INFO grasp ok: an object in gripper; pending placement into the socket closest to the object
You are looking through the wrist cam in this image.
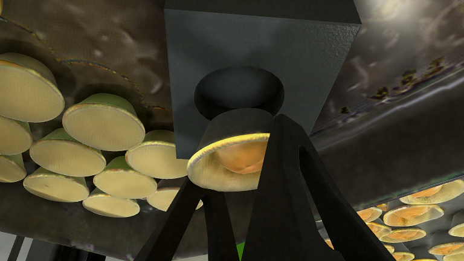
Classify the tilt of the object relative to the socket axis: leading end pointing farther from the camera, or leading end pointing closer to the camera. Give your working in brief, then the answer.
Leading end at [240, 126]
20 mm back along its center line: [246, 164]
If it were straight, that would be at [241, 162]
The difference has a component of 2.4 px farther from the camera
At about 1.16 px/mm, that's 2.4 / 1.16 = 2.1 mm
Its rear end leans asin(2.1 / 20) = 6° that way, so its leading end points closer to the camera
=> closer
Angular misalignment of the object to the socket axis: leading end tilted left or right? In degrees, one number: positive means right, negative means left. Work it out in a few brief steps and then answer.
Leading end at [240, 126]
20 mm back along its center line: [246, 164]
If it were straight, that would be at [241, 162]
The difference has a component of 5.4 px right
At about 2.27 px/mm, that's 5.4 / 2.27 = 2.4 mm
Its rear end leans asin(2.4 / 20) = 7° that way, so its leading end points left
=> -7
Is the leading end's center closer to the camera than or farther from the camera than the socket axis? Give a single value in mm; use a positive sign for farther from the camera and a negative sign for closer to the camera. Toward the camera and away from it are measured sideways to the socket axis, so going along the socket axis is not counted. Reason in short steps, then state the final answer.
Leading end at [240, 126], socket at [239, 99]
Gap along the axis ≈ 17.0 mm
Pushed straight in, it lands at [240, 99]
Its miss has a component of 0.8 px closer to the camera
Scale that way ≈ 1.32 px/mm
Offset = 0.8 / 1.32 = 0.6 mm
=> -0.6
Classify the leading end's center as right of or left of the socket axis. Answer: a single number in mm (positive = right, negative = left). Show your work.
Leading end at [240, 126], socket at [239, 99]
Gap along the axis ≈ 17.0 mm
Pushed straight in, it lands at [240, 99]
Its miss has a component of 0.4 px right
Scale that way ≈ 1.99 px/mm
Offset = 0.4 / 1.99 = 0.2 mm
=> 0.2
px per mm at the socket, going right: 2.0
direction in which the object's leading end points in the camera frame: [-0.12, -0.86, 0.50]
